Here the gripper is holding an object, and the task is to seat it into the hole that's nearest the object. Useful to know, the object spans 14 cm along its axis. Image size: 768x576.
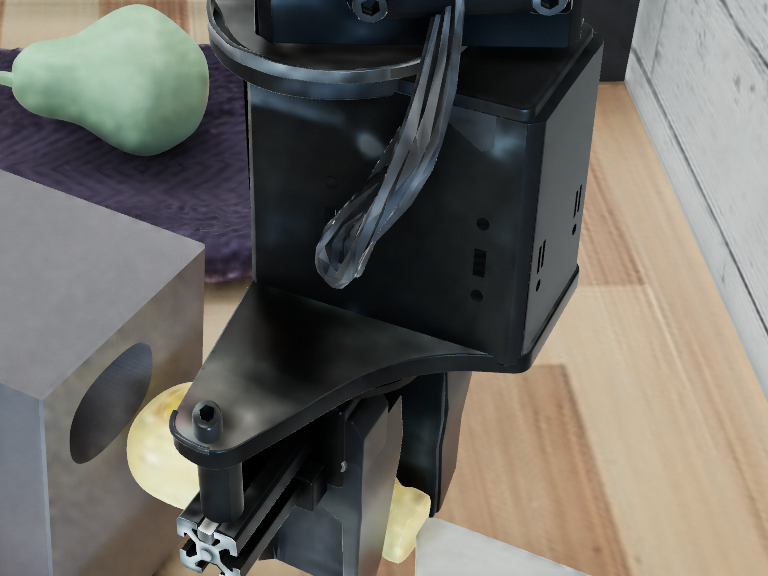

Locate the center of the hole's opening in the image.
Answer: (112,402)
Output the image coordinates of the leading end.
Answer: (139,419)
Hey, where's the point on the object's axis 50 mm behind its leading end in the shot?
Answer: (373,521)
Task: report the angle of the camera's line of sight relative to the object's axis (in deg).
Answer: 67°
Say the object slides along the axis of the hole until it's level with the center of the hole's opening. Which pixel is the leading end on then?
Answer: (133,417)
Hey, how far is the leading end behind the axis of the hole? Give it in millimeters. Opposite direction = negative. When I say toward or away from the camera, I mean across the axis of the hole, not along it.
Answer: 11
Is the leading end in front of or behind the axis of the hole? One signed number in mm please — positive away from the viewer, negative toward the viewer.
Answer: 11
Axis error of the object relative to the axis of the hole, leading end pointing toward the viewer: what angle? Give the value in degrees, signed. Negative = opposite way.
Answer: 1
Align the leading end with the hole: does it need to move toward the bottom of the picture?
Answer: No
